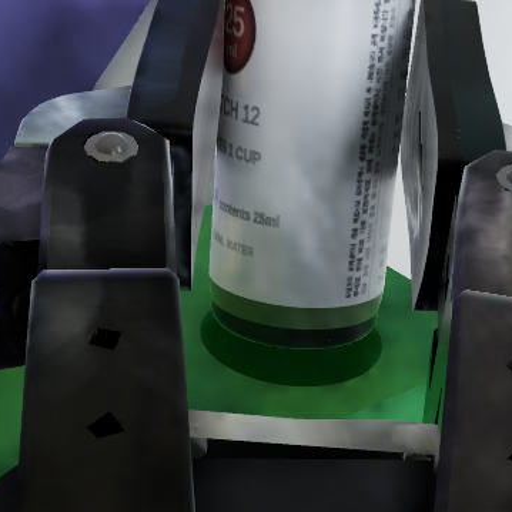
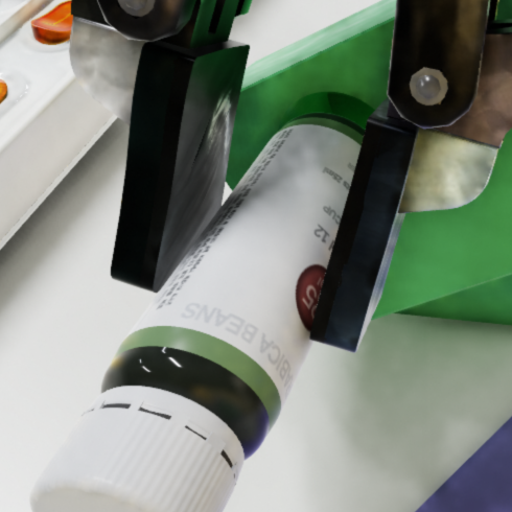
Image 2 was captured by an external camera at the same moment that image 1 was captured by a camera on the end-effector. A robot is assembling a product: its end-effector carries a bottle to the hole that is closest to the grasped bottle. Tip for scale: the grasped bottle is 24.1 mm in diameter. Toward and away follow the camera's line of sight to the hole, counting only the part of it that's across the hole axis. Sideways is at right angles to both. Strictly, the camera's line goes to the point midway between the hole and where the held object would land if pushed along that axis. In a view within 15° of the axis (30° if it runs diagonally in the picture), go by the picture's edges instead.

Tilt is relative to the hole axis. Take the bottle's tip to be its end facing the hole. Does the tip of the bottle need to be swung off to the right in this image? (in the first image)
No.
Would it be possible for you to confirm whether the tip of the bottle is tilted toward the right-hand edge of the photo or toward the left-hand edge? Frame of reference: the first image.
It is tilted toward the right-hand edge.
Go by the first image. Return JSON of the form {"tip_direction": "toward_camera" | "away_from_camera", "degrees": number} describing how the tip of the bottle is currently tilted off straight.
{"tip_direction": "toward_camera", "degrees": 9}
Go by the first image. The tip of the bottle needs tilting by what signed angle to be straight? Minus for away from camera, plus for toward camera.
-9°
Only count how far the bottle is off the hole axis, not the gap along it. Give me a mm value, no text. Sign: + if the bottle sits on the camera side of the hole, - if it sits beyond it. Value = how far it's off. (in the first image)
-0.6
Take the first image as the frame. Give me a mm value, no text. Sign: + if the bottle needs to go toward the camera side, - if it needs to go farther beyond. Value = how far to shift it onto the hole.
0.6
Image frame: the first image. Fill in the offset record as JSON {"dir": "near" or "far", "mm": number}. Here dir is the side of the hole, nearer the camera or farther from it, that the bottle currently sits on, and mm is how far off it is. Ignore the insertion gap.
{"dir": "far", "mm": 0.6}
